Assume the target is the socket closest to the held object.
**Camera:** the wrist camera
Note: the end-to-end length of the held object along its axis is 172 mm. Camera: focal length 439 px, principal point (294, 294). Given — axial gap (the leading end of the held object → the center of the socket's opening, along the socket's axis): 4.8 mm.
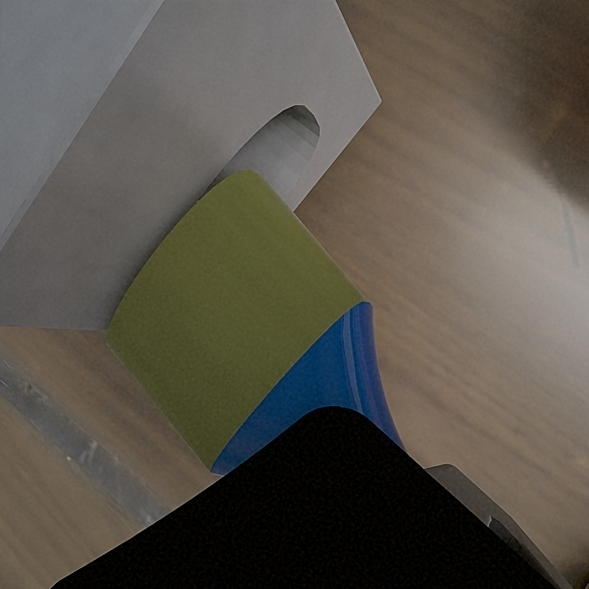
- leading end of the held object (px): (192, 269)
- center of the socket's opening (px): (240, 206)
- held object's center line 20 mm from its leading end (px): (242, 325)
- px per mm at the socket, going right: 4.1
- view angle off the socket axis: 55 degrees
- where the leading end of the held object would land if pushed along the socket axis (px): (180, 256)
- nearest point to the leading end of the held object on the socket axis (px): (252, 218)

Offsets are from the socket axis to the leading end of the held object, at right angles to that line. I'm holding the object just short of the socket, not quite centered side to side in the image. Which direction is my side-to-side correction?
Rightward.

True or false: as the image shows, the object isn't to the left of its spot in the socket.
False

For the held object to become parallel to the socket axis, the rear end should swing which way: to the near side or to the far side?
far side

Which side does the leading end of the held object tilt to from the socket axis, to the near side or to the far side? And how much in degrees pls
3 degrees to the far side
